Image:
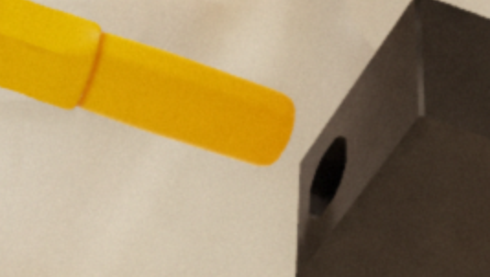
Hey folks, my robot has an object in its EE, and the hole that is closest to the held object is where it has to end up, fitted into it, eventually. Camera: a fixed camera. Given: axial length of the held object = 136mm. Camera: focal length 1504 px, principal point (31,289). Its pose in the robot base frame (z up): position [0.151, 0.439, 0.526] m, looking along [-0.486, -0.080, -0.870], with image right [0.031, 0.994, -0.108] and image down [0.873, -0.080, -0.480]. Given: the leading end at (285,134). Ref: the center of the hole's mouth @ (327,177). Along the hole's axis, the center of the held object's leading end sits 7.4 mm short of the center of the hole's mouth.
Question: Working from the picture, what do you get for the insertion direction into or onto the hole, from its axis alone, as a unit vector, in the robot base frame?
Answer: [0.21, 0.90, -0.38]
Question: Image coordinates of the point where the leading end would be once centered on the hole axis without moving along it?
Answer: (280,161)
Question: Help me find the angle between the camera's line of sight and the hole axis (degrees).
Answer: 72.0
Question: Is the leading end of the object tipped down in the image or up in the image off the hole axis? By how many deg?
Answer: 0.3 degrees up
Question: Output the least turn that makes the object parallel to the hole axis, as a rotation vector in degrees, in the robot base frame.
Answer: [-1, 1, 1]
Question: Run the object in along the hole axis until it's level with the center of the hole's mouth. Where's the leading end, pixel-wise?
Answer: (331,150)
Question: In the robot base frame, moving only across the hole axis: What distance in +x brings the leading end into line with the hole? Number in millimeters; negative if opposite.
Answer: 4.6
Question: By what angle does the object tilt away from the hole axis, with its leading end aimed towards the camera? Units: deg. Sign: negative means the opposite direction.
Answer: 1.6
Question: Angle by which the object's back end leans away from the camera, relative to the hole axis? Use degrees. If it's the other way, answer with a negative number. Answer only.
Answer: 1.6
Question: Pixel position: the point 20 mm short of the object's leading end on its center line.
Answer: (157,92)
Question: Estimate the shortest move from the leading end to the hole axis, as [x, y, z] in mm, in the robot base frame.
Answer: [4.6, -1.1, -0.1]
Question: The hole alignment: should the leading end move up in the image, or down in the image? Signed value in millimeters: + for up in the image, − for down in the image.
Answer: -3.9
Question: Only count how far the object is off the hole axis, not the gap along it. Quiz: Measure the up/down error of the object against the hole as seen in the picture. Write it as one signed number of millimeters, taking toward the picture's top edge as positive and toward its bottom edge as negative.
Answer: +3.9 mm
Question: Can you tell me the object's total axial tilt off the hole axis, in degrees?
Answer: 1.6
